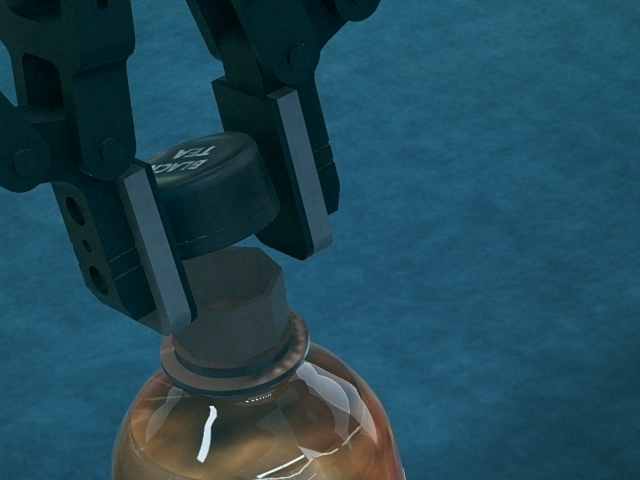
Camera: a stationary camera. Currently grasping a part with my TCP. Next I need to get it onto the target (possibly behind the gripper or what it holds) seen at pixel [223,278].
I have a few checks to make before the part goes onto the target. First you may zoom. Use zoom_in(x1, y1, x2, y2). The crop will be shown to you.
zoom_in(80, 100, 350, 370)
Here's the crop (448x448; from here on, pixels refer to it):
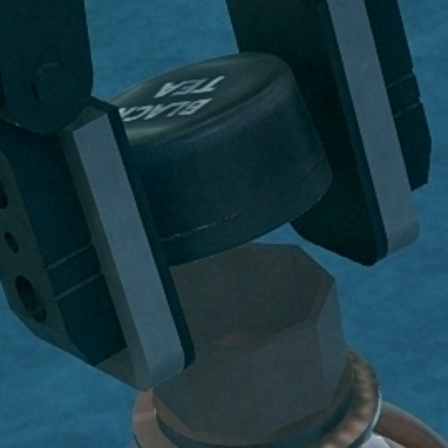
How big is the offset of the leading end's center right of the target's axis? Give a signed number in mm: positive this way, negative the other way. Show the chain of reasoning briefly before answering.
Leading end at (219, 216), target at (237, 296)
Gap along the axis ≈ 12.5 mm
Pushed straight on, it lands at (233, 297)
Its miss has a component of 4.9 px left
Scale that way ≈ 7.96 px/mm
Offset = 4.9 / 7.96 = 0.6 mm
Answer: -0.6
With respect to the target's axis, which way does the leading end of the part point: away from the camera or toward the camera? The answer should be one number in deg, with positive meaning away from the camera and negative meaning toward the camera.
-17
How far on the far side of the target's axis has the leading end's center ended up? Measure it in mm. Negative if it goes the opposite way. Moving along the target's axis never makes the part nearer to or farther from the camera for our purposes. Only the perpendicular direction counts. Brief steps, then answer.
Leading end at (219, 216), target at (237, 296)
Gap along the axis ≈ 12.5 mm
Pushed straight on, it lands at (233, 297)
Its miss has a component of 0.7 px toward the camera
Scale that way ≈ 4.59 px/mm
Offset = 0.7 / 4.59 = 0.2 mm
Answer: -0.2
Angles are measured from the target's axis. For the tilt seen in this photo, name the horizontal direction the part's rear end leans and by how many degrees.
Left, 11°
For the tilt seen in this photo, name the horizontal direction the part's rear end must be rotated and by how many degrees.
Right, 11°
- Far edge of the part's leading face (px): (220, 179)
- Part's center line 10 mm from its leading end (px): (192, 143)
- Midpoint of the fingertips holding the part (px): (231, 253)
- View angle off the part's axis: 73°
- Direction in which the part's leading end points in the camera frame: [0.33, 0.89, 0.31]
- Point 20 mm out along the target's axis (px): (216, 165)
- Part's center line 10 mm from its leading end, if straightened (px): (208, 149)
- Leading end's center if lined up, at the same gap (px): (224, 214)
